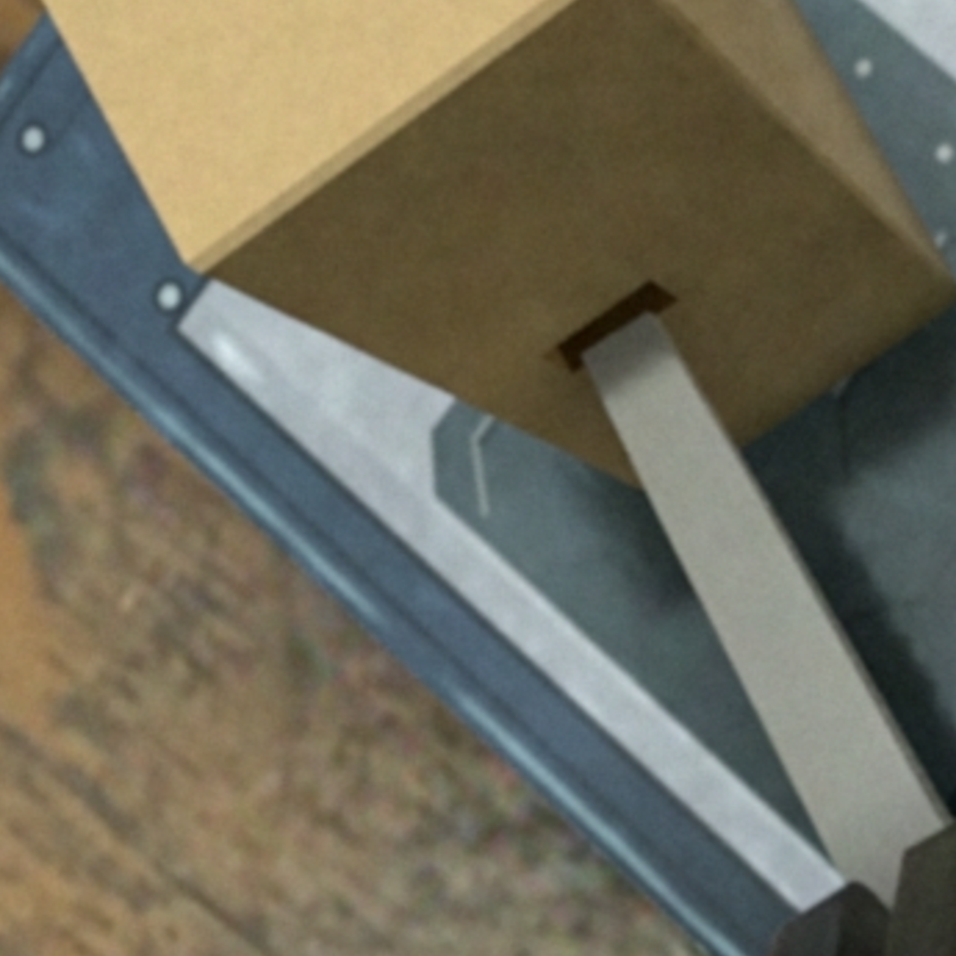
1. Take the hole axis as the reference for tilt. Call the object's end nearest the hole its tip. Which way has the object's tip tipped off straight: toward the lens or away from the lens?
Toward the lens, by 3°.
